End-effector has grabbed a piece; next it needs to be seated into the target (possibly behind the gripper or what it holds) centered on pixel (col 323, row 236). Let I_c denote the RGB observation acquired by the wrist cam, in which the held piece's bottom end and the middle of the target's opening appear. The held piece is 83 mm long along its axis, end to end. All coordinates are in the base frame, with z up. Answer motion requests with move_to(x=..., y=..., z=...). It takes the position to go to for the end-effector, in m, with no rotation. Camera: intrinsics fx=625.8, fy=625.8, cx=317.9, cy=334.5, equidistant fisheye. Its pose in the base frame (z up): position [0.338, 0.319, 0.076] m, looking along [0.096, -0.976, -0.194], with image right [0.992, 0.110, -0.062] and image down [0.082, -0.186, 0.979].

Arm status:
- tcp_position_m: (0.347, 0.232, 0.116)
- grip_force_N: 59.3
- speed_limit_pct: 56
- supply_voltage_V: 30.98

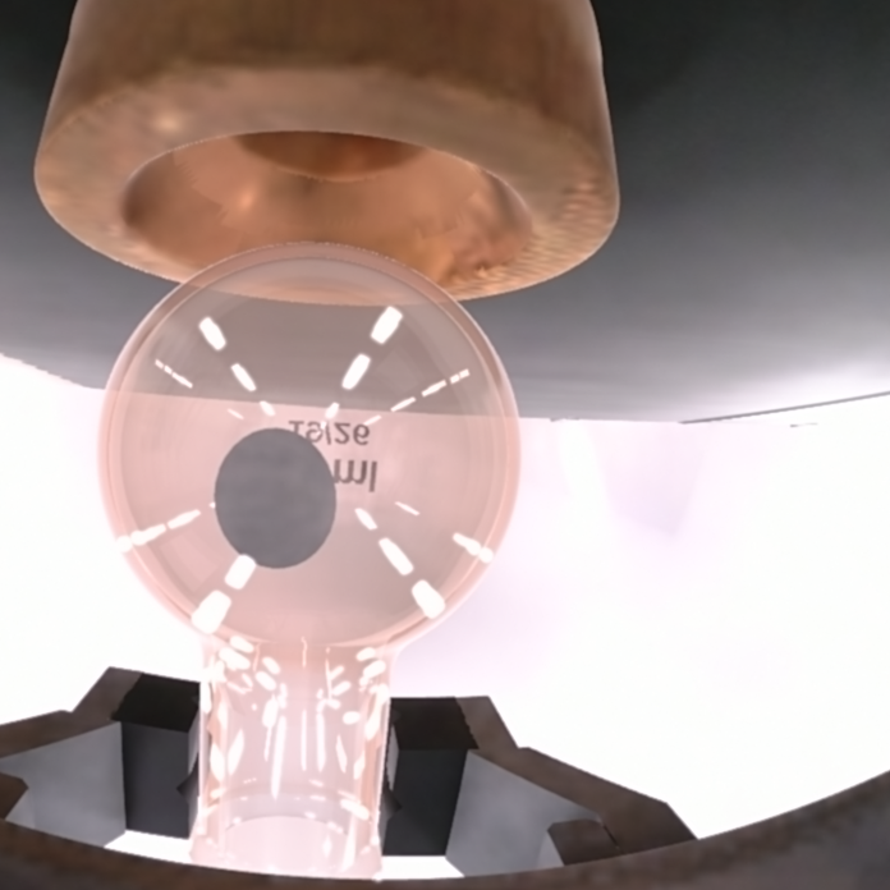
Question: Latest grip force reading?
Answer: 59.3 N
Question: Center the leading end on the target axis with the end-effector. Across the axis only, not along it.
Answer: move_to(x=0.348, y=0.226, z=0.116)
